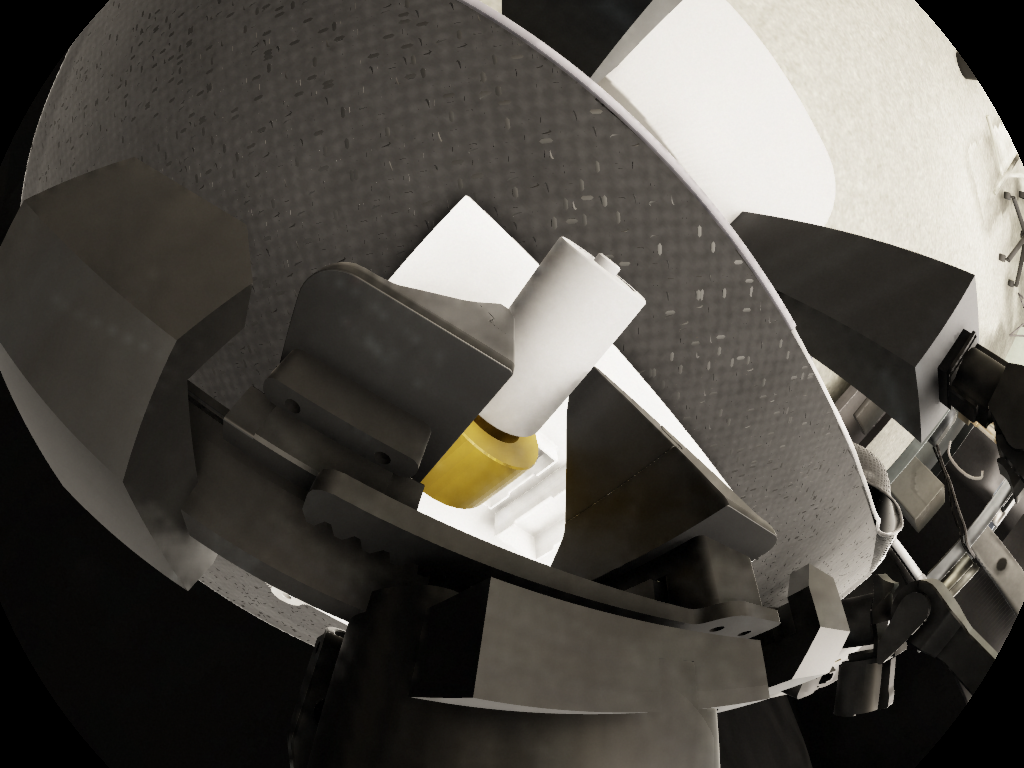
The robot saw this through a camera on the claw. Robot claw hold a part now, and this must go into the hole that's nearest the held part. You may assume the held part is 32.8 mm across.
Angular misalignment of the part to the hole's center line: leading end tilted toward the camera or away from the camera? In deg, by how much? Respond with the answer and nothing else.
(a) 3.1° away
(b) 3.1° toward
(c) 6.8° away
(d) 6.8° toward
c
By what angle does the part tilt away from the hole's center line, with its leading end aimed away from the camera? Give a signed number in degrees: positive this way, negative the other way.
6.8
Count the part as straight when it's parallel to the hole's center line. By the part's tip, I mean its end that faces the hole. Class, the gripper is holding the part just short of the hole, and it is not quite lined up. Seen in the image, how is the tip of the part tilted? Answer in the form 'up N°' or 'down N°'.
down 9.8°
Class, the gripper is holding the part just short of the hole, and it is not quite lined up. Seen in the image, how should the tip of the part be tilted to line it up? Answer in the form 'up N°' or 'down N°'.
up 9.8°
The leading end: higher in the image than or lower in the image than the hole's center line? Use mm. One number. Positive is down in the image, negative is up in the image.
3
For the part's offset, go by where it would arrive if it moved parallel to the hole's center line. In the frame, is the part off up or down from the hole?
down
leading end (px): x=499, y=403
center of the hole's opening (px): x=486, y=403
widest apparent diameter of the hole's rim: 96 px
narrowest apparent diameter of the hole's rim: 38 px
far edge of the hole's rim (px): x=499, y=392
